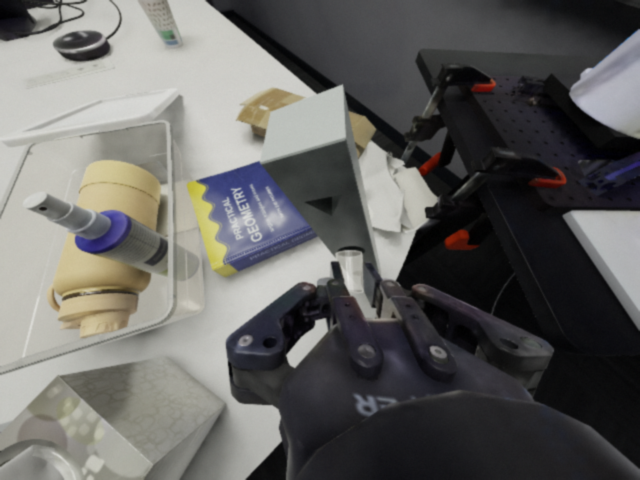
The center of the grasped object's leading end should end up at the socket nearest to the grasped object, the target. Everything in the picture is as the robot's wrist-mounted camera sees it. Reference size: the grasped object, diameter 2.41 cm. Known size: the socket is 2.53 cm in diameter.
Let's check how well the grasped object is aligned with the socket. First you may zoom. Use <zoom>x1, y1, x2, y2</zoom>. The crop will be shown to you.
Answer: <zoom>300, 210, 400, 310</zoom>
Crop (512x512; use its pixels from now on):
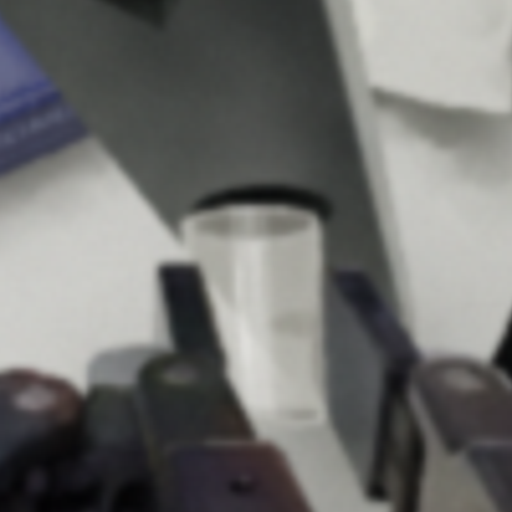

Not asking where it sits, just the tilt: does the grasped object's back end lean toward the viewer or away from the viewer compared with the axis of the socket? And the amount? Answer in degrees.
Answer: Away, 6 deg
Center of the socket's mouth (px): x=261, y=213
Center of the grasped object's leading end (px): x=249, y=223
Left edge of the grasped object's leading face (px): x=182, y=226
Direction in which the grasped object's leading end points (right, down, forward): [0.01, -0.94, 0.33]
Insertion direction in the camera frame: [0.02, -0.90, 0.43]
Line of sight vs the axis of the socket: 68 deg
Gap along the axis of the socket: 2.0 mm
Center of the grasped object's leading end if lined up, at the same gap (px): x=261, y=223
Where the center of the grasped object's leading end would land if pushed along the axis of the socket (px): x=249, y=213
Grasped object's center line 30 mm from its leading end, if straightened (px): x=257, y=393
